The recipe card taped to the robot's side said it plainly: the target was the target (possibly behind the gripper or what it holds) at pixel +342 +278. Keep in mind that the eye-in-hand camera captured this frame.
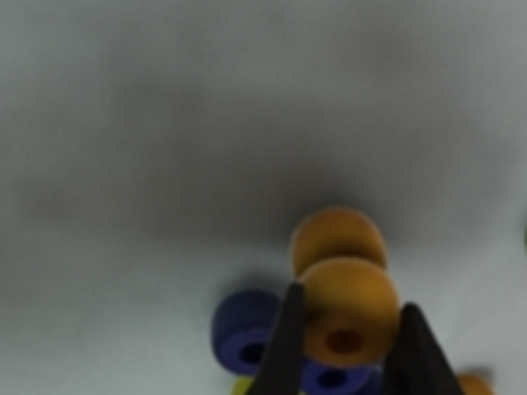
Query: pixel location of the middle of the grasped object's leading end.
(345, 287)
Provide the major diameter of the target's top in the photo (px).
87
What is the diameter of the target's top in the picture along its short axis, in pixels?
63
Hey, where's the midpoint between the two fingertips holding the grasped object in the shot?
(348, 305)
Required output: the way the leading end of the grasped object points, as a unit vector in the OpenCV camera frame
[0.01, -0.75, 0.66]
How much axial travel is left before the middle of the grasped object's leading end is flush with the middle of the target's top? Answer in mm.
8.3 mm
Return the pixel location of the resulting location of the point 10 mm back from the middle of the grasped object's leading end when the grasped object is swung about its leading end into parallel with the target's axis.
(351, 313)
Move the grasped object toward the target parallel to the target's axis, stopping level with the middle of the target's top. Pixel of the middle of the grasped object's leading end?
(340, 267)
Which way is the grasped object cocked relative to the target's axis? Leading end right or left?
Right
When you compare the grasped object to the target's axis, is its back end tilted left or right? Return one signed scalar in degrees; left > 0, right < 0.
11
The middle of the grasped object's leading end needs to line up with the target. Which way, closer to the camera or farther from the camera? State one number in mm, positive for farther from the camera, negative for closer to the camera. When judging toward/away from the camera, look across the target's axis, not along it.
4.5
